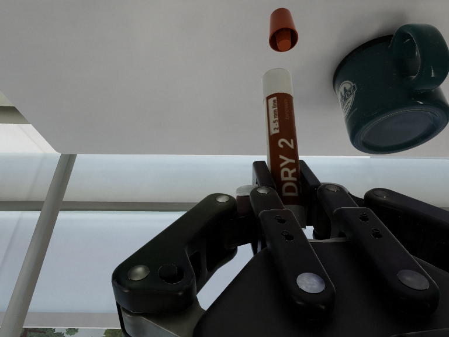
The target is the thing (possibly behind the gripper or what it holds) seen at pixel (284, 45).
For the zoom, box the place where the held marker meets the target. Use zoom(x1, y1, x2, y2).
zoom(220, 30, 340, 150)
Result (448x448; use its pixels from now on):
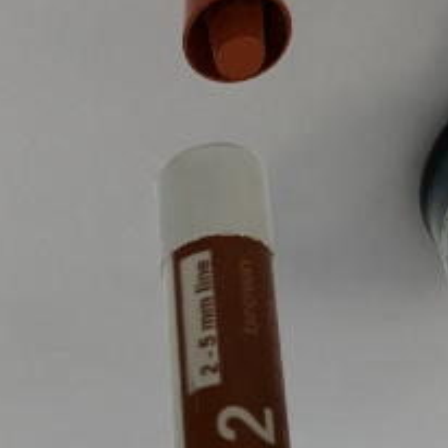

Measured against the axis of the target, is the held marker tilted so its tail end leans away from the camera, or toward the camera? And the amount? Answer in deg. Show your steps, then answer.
If it were straight, the held marker would be seen about 44° from end-on
It's seen about 54° from end-on
Its tail end leans 54 - 44 = 10° away from the camera, so its leading end points toward the camera
Final answer: 10° away

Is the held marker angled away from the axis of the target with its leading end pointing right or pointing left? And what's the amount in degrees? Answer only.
1° right
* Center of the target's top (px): [239, 58]
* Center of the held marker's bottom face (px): [209, 176]
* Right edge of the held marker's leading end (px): [265, 166]
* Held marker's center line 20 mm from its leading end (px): [219, 284]
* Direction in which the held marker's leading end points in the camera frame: [-0.01, -0.94, 0.34]
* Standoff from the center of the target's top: 25.9 mm
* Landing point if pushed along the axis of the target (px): [197, 68]
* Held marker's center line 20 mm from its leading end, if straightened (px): [220, 270]
